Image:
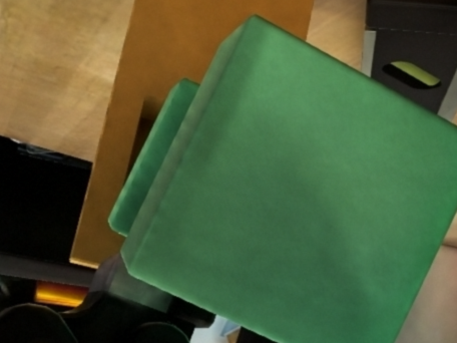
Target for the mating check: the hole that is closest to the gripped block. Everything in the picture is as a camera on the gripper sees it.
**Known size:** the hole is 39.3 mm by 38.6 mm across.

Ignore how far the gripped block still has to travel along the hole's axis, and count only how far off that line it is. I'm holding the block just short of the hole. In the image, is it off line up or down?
down
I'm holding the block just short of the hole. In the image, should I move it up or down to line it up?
up
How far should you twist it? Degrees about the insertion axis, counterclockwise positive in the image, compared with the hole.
+12
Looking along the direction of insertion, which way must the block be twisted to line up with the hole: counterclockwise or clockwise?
counterclockwise
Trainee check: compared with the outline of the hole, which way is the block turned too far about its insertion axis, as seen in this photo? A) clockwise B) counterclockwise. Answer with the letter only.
A
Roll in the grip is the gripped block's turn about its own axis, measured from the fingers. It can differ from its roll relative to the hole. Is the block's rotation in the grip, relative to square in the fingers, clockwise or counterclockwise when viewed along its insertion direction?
Clockwise
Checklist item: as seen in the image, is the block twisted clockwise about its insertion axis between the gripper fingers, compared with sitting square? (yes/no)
Yes
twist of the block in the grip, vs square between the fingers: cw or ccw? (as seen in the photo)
cw
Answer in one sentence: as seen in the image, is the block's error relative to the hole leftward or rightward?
Its error is leftward.
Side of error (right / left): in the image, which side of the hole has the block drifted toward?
Left
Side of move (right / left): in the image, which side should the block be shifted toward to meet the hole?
Right
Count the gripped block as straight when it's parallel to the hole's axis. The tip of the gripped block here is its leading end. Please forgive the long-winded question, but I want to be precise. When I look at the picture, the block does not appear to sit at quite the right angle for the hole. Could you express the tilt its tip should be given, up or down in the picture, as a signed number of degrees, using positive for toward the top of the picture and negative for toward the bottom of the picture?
-10°
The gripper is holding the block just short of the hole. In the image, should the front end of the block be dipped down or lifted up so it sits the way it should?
down
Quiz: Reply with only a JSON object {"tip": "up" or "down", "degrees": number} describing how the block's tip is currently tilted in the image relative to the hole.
{"tip": "up", "degrees": 10}
